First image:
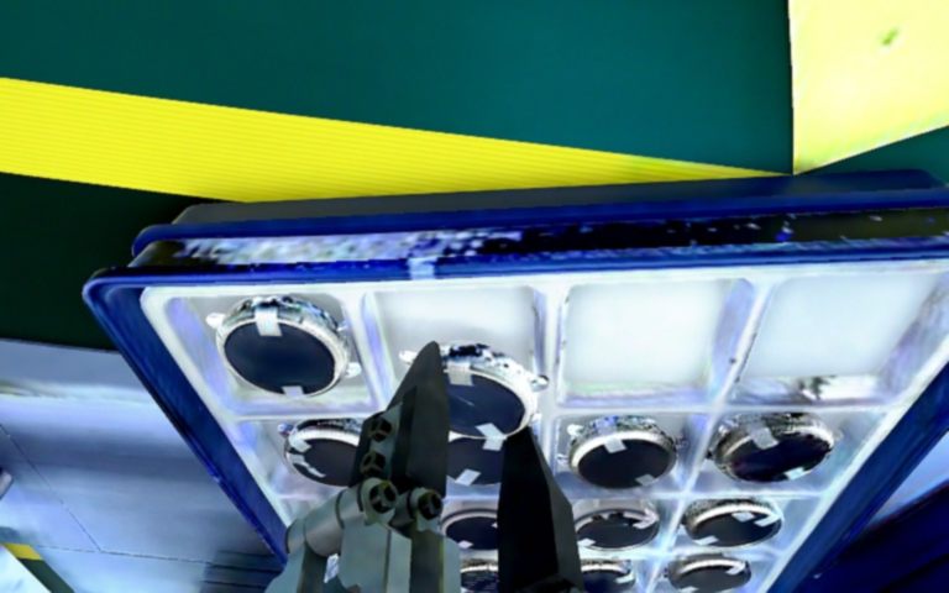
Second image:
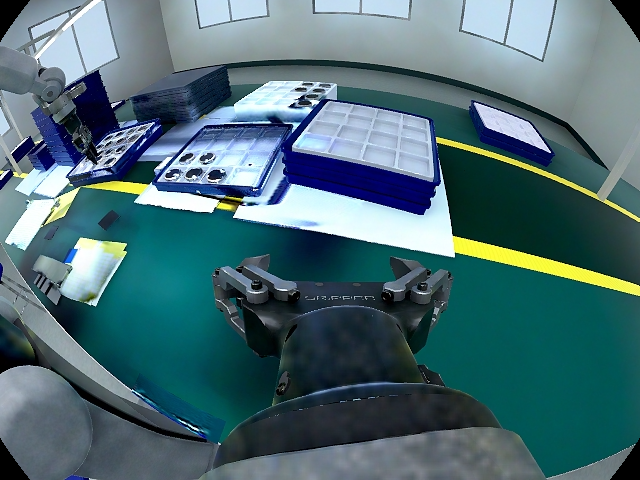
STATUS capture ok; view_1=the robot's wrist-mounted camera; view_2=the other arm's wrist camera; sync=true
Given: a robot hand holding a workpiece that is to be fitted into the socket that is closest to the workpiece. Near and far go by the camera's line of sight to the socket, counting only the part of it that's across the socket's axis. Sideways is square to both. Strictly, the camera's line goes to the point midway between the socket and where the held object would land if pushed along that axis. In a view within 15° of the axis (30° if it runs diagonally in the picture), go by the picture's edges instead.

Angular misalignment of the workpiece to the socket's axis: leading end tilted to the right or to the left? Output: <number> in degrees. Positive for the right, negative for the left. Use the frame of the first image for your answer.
+8.2
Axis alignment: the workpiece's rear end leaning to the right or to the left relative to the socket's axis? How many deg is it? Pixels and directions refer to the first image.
8.2 deg left
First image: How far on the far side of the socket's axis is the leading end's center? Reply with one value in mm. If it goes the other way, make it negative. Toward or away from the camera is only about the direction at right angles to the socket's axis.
+8.1
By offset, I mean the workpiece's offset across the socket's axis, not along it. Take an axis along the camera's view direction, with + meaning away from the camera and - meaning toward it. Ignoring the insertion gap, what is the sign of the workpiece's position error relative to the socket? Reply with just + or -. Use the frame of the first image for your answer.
+
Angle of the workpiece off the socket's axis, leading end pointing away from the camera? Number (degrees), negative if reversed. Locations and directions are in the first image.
-4.4
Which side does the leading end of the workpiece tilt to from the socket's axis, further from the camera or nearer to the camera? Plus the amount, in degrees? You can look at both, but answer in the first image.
4.4 deg nearer
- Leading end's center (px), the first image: (474, 377)
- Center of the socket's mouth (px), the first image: (456, 353)
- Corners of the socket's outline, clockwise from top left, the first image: (355, 290), (543, 285), (540, 406), (388, 407)
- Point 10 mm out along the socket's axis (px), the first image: (454, 376)
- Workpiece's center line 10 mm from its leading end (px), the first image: (469, 401)
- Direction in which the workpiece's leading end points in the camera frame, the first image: [0.19, -0.69, 0.69]
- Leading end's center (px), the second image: (98, 161)
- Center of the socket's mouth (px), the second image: (98, 164)
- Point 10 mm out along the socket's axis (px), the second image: (97, 161)
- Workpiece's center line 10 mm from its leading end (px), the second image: (97, 159)
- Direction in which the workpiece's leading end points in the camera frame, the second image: [-0.14, 0.66, 0.74]
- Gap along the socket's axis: 3.0 mm
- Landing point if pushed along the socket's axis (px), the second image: (99, 162)
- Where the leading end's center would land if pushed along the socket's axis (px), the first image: (475, 370)
